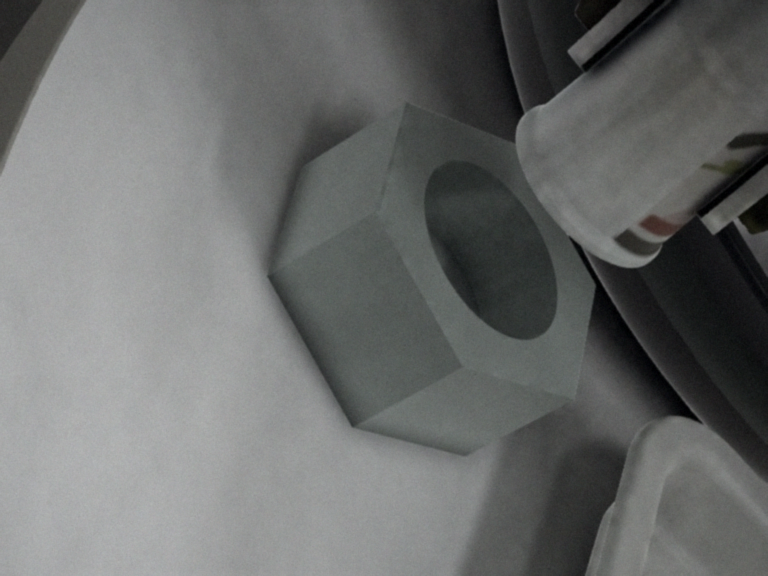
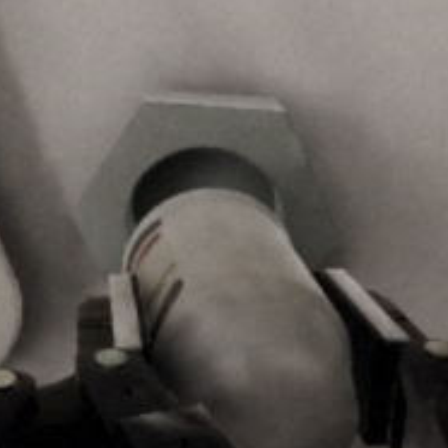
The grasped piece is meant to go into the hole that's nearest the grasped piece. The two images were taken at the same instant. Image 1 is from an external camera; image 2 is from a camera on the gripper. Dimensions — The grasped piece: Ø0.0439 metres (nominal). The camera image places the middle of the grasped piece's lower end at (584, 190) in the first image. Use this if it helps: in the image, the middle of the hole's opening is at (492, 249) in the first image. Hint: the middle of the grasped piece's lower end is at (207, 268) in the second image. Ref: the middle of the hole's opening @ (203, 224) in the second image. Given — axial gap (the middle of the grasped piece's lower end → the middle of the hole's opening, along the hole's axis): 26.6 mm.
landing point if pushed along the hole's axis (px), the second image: (206, 238)
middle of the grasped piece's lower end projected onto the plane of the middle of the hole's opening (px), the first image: (497, 240)
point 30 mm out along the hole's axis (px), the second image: (203, 257)
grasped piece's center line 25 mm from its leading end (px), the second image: (225, 312)

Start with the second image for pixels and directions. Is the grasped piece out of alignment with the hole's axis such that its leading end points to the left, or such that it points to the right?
left

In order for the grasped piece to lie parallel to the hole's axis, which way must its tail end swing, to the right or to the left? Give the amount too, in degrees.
9° left

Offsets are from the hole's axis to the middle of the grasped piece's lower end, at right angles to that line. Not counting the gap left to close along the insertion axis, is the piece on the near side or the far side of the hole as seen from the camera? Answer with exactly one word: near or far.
far

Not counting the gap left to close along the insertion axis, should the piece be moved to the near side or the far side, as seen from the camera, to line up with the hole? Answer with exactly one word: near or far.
near
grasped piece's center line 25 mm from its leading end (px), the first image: (661, 125)

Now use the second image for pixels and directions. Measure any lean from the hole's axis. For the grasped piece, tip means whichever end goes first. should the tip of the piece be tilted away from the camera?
yes
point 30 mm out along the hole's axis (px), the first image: (590, 193)

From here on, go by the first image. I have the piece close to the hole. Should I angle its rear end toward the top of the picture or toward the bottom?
Bottom

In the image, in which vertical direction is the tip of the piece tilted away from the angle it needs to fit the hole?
Down
